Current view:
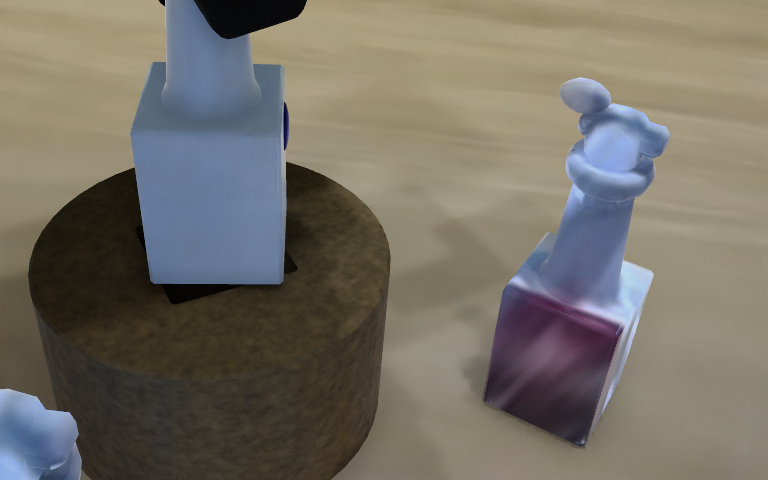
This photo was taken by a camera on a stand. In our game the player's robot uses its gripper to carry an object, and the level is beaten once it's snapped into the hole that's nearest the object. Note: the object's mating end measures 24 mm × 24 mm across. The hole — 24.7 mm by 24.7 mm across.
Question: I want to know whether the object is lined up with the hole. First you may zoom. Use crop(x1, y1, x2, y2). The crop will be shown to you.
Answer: crop(80, 0, 500, 420)
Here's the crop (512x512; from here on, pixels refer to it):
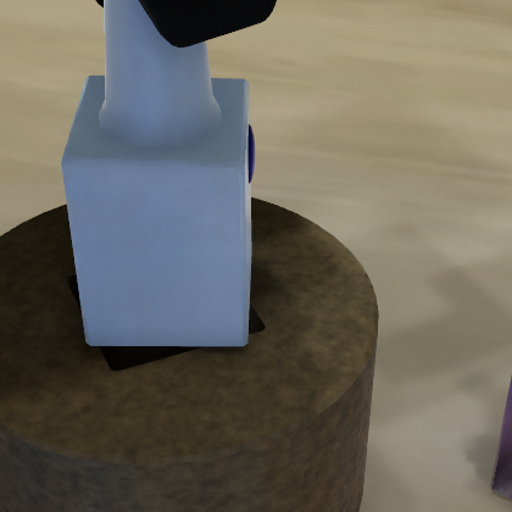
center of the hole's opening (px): x=164, y=302
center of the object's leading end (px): x=173, y=298
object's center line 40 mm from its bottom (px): x=157, y=70
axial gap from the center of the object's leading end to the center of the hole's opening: 0.5 mm
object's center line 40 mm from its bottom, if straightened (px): x=161, y=69
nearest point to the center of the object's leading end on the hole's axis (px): x=164, y=300
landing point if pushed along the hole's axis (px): x=173, y=301
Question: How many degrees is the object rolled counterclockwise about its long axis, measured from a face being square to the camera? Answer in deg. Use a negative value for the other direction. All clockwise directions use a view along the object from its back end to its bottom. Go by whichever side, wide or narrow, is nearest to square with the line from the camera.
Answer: -7
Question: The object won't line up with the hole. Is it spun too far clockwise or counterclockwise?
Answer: It's spun 25° too far clockwise.
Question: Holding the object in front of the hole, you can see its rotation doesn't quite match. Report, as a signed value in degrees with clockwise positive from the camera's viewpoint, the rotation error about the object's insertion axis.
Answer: +25 degrees
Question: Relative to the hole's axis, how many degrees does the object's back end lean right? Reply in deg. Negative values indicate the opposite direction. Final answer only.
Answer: -1
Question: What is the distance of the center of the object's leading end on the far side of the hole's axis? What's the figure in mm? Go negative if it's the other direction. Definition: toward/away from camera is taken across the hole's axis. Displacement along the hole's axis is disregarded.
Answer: 0.3
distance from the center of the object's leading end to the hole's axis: 1.5 mm
